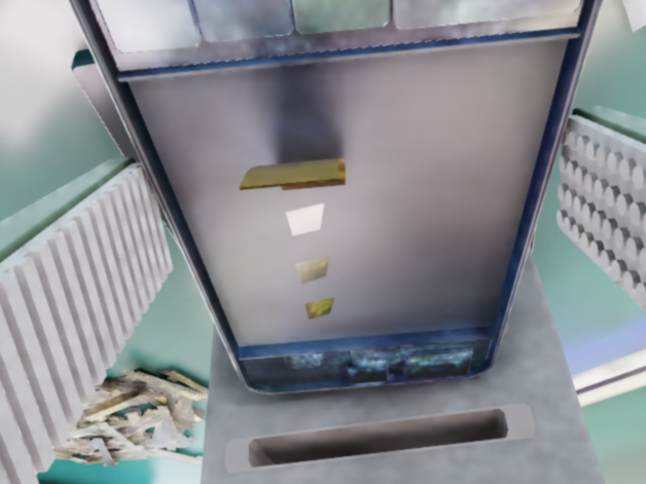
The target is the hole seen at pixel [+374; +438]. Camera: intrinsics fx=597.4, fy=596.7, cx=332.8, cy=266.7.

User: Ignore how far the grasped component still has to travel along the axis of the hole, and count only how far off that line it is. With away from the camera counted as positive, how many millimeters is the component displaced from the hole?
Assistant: 17.4 mm

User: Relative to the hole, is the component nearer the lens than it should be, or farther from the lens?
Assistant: Farther

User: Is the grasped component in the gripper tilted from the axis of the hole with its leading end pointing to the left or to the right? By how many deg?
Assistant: 7° left

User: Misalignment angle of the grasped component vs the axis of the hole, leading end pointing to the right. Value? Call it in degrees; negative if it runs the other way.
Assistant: -7

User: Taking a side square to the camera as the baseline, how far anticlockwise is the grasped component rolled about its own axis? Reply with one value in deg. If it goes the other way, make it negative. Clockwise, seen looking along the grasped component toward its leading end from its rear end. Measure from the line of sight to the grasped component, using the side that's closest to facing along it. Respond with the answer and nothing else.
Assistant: 1
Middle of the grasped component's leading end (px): [367, 377]
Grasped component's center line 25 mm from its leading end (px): [364, 336]
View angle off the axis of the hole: 22°
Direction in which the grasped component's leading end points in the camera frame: [0.08, 0.59, 0.80]
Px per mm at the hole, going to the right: 3.4
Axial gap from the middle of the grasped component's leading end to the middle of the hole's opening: 3.7 mm
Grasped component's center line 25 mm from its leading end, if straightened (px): [353, 337]
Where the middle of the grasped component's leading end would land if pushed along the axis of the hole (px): [369, 382]
